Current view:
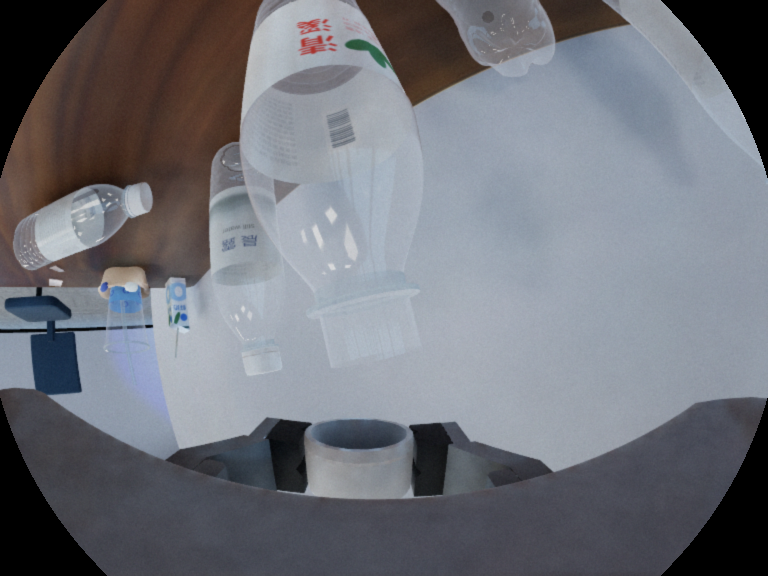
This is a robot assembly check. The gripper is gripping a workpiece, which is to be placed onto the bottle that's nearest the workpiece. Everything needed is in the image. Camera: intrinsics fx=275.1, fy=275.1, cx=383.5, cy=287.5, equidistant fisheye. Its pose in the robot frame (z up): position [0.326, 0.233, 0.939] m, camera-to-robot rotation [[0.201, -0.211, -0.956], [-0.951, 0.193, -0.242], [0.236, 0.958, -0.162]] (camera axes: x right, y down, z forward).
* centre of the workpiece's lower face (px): [358, 431]
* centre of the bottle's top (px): [364, 307]
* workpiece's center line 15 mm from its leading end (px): [359, 476]
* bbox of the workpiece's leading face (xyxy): [304, 417, 413, 452]
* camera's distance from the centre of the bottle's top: 7.8 cm
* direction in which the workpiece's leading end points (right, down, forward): [0.01, -0.98, 0.20]
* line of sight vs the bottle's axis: 84°
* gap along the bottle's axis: 34.8 mm
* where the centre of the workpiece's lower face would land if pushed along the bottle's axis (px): [329, 314]
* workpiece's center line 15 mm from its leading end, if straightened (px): [371, 475]

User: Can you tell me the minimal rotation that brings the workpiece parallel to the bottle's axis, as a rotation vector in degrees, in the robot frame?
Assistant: [14, 1, 0]

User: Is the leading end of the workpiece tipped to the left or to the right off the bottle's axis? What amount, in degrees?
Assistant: right, 14°

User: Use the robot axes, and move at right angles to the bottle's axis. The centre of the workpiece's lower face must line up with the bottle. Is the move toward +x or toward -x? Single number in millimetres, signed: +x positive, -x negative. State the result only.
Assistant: 1.0

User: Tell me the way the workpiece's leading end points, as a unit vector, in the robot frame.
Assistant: [0.02, -0.25, -0.97]
